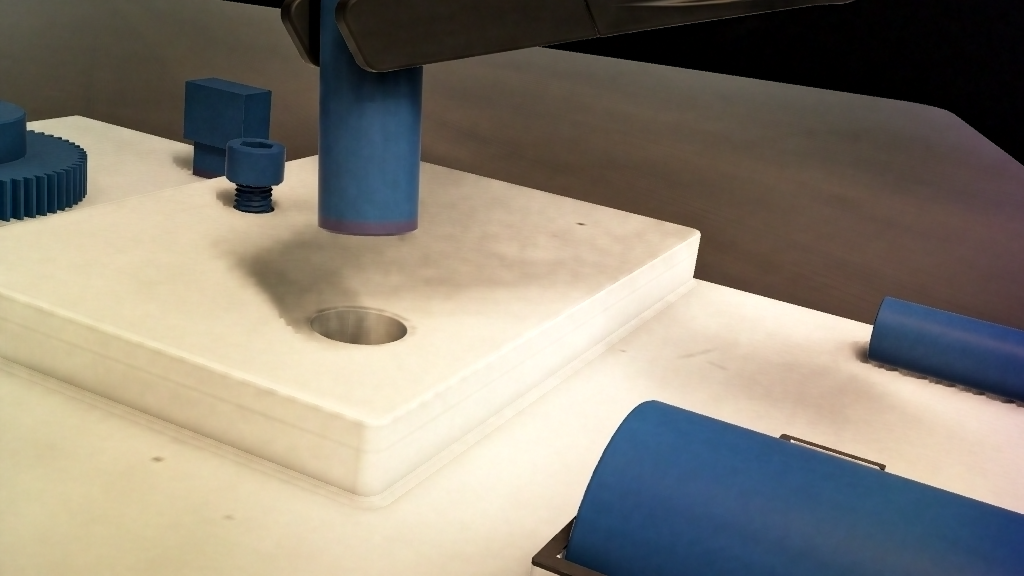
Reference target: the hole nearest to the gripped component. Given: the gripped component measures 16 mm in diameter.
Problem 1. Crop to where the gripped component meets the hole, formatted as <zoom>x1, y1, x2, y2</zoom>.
<zoom>80, 0, 620, 540</zoom>
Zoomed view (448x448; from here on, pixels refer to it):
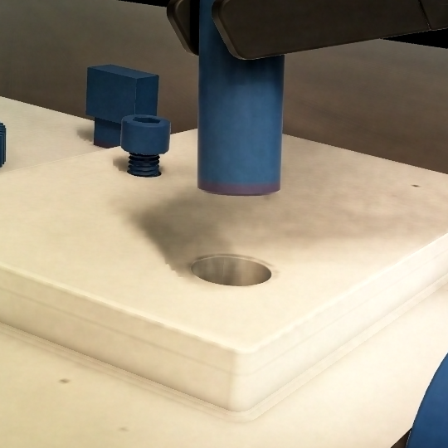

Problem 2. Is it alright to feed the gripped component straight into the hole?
Not yet. Tilt the gripped component's rear end 4 degrees right and 8 degrees toward the camera, pivoting on its lower end. Shift the gripped component 12 mm away from the camera. Then guide it straight in.
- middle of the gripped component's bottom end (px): (238, 190)
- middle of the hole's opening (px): (231, 270)
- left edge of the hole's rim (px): (191, 266)
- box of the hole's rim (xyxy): [191, 256, 271, 285]
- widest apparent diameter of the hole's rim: 80 px
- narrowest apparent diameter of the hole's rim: 29 px
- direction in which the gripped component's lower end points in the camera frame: [-0.05, 0.98, 0.19]
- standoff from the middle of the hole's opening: 21 mm
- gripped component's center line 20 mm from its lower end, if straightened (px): (248, 87)
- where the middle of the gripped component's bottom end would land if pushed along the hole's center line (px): (229, 292)
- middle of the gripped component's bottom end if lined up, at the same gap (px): (240, 173)
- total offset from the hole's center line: 12 mm
